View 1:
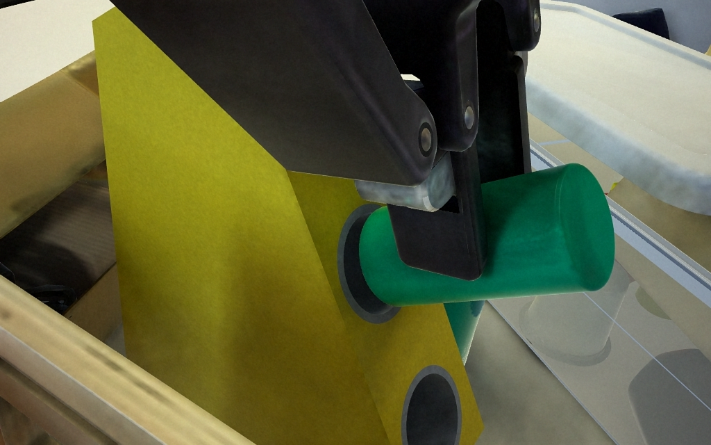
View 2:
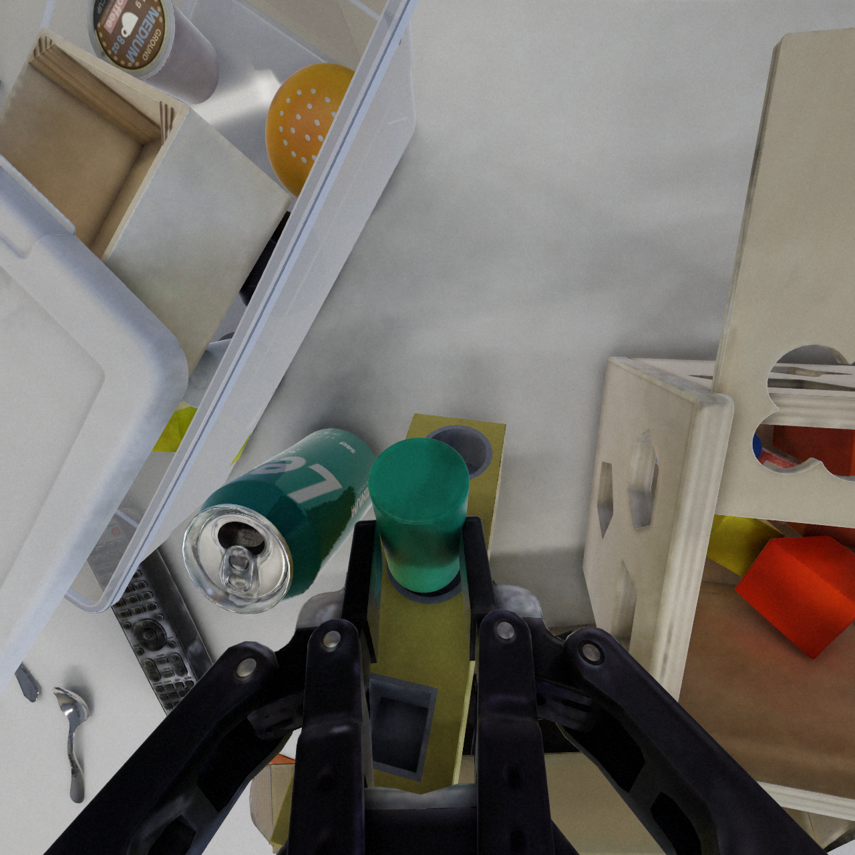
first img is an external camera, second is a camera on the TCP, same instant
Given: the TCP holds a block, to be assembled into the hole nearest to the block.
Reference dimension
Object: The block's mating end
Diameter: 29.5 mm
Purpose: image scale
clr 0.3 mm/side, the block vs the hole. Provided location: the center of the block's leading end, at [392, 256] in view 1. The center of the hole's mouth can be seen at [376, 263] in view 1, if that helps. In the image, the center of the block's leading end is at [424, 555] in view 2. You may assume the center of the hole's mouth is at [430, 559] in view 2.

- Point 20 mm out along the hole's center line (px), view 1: [433, 258]
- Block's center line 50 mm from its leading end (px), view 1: [550, 231]
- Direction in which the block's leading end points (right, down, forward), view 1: [-0.71, 0.16, 0.69]
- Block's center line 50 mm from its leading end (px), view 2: [419, 493]
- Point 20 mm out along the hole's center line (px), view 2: [426, 535]
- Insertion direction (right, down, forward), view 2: [0.06, 0.67, 0.74]
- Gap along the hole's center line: 5 mm
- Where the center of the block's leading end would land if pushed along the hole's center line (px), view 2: [425, 561]
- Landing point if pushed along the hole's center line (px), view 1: [378, 257]
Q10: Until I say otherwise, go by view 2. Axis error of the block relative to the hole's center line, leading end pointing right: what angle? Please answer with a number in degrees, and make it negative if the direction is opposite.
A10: -1.3
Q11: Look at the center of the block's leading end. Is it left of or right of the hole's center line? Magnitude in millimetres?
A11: Left, 2 mm
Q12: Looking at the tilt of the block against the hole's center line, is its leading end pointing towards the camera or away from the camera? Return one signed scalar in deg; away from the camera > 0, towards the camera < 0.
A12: 5.2
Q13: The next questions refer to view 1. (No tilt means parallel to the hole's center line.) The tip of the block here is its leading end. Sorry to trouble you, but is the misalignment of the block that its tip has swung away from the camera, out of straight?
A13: Yes
